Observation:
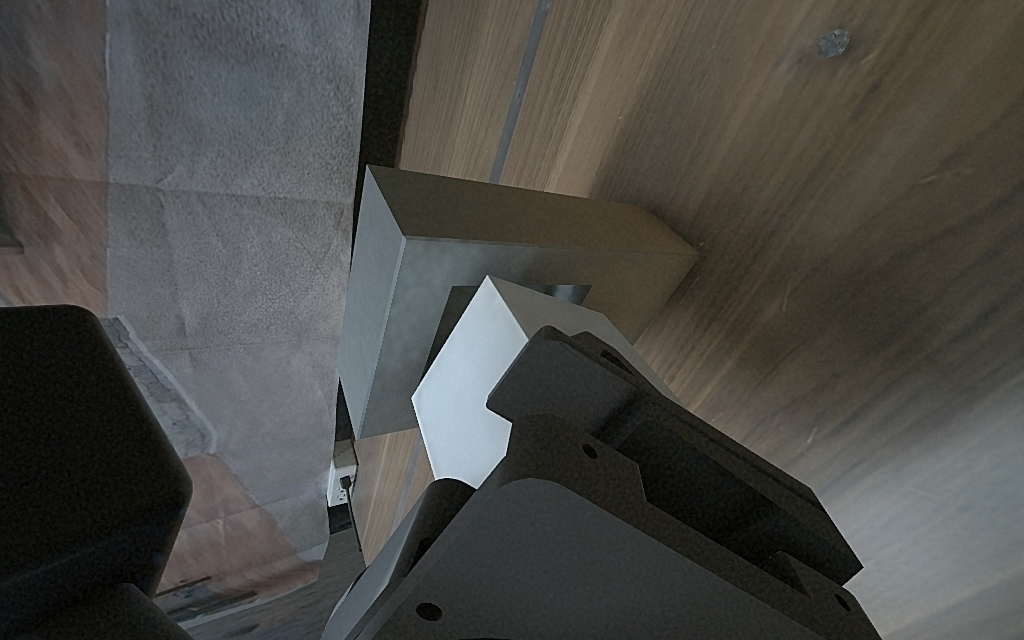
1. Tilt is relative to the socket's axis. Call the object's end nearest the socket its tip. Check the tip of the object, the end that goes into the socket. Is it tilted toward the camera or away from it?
Away from it
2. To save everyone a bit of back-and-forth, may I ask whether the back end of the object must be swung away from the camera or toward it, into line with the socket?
Away
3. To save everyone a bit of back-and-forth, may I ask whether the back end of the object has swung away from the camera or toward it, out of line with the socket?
Toward
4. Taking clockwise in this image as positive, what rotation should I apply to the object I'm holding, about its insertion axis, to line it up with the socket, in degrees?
-14°
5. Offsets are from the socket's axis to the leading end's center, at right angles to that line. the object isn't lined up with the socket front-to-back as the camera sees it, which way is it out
forward, toward the camera
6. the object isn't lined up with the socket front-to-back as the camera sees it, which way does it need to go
back, away from the camera
